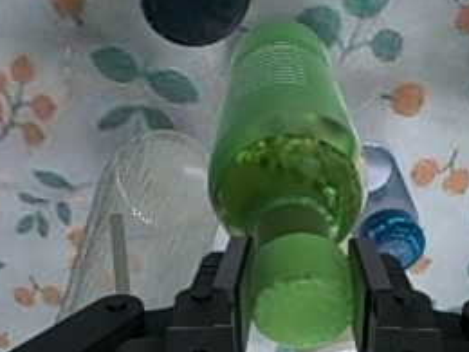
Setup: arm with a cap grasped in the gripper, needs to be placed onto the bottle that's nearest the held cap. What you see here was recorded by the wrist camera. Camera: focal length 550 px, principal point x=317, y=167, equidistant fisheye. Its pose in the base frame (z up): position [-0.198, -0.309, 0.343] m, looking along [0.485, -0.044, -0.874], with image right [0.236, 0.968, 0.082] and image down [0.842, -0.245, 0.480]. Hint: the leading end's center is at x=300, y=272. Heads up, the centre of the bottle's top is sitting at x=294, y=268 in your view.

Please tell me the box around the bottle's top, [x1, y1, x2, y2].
[252, 234, 335, 298]

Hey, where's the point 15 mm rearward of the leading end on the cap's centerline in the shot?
x=302, y=307

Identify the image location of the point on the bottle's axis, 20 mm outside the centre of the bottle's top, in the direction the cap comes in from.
x=297, y=312

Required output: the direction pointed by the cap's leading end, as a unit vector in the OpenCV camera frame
[-0.06, -0.50, 0.87]

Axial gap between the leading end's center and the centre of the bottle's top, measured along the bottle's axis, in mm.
8.0 mm

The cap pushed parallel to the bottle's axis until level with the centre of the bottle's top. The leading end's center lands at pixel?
x=298, y=255

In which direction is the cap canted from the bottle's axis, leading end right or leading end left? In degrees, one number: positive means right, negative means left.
1

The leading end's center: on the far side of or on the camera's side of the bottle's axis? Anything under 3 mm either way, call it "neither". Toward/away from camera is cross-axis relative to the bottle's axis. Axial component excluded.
Camera's side

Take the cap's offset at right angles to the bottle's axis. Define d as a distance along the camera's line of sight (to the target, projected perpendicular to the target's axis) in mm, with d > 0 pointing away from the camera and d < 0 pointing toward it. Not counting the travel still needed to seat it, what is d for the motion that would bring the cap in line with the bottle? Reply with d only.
4.7

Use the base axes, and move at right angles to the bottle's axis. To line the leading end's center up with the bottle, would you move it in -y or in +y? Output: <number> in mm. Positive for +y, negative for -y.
-2.6

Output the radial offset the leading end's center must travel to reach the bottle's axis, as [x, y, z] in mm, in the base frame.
[4.3, -2.6, 0.0]

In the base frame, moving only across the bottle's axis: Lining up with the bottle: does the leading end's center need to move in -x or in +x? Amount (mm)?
+x, 4.3 mm

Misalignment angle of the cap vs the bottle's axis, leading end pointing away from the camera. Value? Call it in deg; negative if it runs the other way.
-1
